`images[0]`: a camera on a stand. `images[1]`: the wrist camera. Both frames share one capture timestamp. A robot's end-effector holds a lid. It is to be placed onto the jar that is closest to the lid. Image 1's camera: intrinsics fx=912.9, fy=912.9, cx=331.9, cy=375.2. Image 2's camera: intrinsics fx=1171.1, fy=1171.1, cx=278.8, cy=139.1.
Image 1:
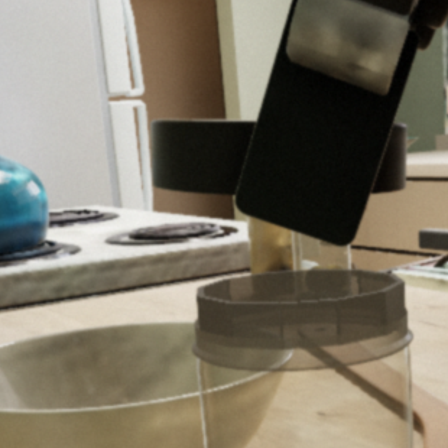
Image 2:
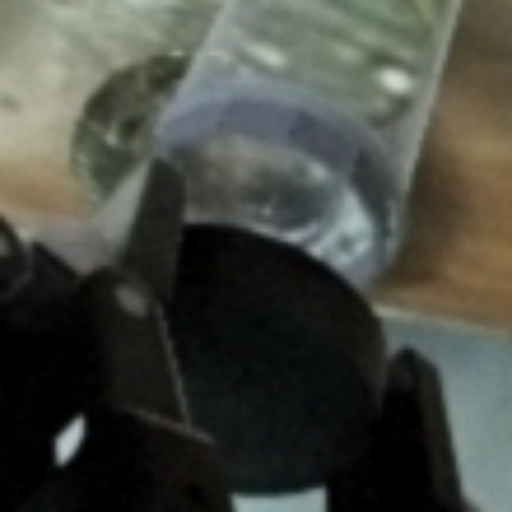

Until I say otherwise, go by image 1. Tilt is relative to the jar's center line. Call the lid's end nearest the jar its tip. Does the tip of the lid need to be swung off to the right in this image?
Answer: Yes.

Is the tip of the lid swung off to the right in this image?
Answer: No.

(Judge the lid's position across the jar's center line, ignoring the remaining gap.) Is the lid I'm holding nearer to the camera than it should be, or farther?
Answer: It's nearer than it should be.

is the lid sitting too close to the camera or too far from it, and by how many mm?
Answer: too close to the camera, 3.7 mm

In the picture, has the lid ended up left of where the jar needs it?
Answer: Yes
